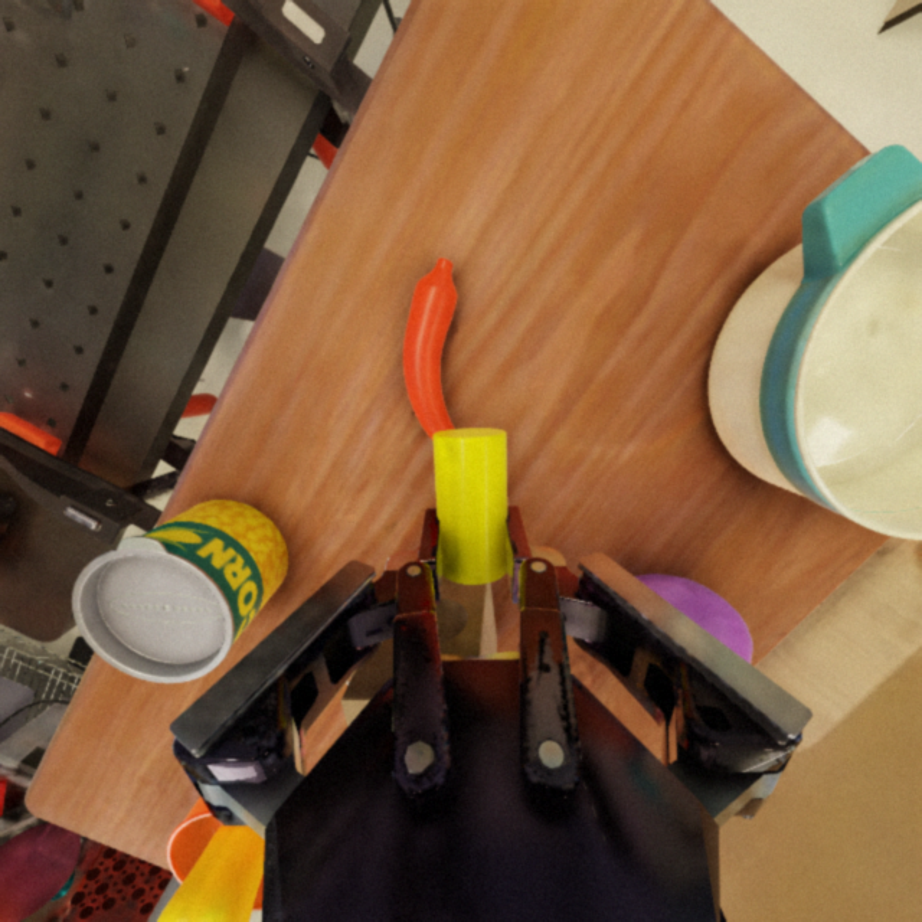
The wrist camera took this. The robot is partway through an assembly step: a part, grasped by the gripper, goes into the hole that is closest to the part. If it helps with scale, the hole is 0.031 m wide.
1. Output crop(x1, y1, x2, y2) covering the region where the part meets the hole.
crop(320, 410, 680, 770)
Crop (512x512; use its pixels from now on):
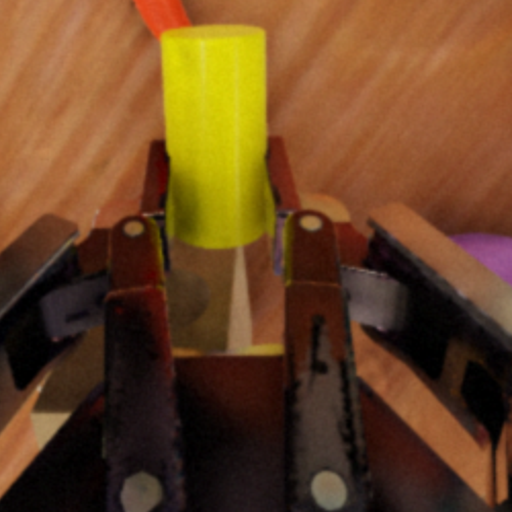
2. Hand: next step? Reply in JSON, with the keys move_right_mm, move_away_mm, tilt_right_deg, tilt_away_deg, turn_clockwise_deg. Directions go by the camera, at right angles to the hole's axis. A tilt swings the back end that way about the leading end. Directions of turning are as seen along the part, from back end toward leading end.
{"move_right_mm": -21.0, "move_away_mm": -1.2, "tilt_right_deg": -5, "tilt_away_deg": -3, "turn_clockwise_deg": 0}
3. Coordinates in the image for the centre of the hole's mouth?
x=161, y=299
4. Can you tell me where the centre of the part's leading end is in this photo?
x=219, y=224
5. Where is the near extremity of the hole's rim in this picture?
x=163, y=334
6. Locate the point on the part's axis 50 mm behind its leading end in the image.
x=213, y=63
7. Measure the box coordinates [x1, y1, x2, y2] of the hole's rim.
[112, 268, 210, 336]
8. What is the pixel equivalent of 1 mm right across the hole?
3.2
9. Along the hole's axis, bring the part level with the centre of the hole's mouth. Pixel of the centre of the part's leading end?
x=227, y=285
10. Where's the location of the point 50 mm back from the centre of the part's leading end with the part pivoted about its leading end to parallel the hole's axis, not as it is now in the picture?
x=199, y=67
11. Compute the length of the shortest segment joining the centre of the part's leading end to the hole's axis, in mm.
21.1 mm
